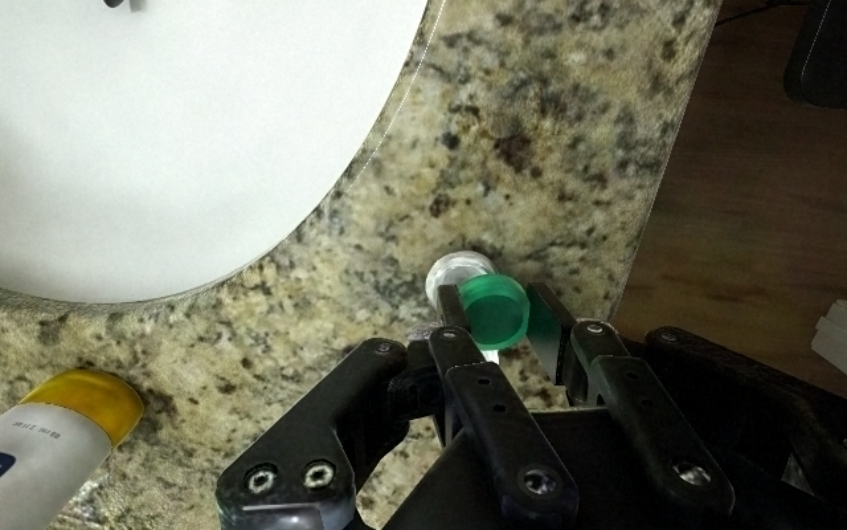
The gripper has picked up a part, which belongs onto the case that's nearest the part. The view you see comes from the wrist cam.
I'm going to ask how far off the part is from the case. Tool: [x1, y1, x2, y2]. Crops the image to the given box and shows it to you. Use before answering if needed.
[390, 210, 600, 420]
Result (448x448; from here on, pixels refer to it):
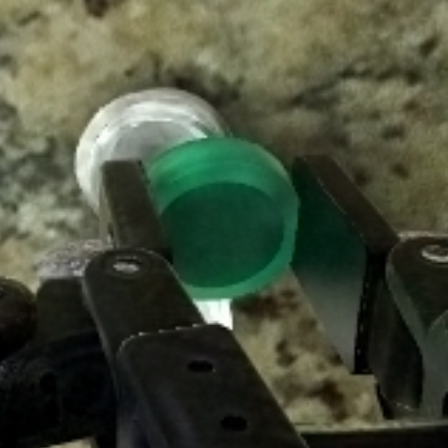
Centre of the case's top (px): (159,178)
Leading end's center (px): (209,206)
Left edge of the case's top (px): (89,189)
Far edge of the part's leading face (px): (218,270)
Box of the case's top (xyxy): [88, 113, 229, 239]
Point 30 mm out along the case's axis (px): (170,260)
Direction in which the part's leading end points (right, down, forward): [-0.06, -0.50, 0.86]
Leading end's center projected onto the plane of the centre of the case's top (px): (205,188)
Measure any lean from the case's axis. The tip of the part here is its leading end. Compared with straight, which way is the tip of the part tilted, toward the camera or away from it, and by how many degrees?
Toward the camera, 8°
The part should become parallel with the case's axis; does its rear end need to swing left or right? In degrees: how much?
Left, 3 degrees
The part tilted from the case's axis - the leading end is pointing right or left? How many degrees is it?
Left, 3 degrees
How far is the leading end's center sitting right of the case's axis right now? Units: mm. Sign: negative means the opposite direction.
8.2
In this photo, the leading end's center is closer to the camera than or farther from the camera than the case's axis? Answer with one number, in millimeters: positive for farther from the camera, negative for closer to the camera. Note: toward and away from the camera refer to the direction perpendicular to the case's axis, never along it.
3.7
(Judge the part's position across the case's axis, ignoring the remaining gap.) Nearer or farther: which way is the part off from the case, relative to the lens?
Farther
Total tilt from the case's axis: 9 degrees
